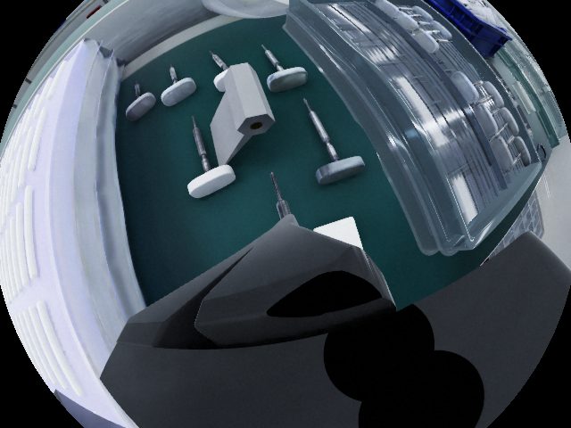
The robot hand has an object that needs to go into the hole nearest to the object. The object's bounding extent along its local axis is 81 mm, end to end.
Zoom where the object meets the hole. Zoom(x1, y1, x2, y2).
zoom(160, 90, 320, 250)
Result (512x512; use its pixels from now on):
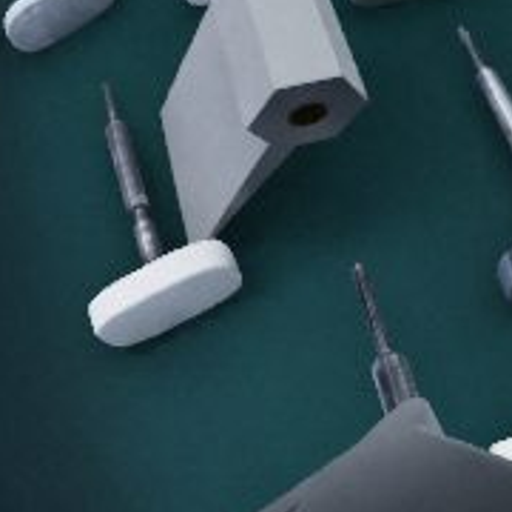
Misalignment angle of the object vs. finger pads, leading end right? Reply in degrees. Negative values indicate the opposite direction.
0
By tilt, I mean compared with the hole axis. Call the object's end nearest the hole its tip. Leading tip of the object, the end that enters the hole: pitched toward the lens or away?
Away
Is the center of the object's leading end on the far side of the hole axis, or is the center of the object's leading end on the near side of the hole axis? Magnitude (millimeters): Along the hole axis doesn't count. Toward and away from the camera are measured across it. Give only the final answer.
Far side, 4 mm
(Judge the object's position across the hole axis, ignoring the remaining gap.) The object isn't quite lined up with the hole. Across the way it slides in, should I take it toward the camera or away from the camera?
toward
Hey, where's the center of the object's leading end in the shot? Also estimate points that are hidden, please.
[357, 264]
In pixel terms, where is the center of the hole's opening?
[308, 114]
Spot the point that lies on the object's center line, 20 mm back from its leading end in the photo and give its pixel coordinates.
[390, 367]
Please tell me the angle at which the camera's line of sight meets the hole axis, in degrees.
57°
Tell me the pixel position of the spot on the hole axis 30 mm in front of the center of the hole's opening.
[354, 257]
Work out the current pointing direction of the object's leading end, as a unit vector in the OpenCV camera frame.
[-0.29, -0.90, 0.31]
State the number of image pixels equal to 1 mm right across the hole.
5.4
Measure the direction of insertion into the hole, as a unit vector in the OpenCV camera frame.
[-0.31, -0.94, 0.12]
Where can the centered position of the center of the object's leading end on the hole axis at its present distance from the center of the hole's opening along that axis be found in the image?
[355, 258]
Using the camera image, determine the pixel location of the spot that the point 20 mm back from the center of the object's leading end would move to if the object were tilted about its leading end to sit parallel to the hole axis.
[392, 373]
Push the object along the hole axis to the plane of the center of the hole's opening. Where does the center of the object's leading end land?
[311, 124]
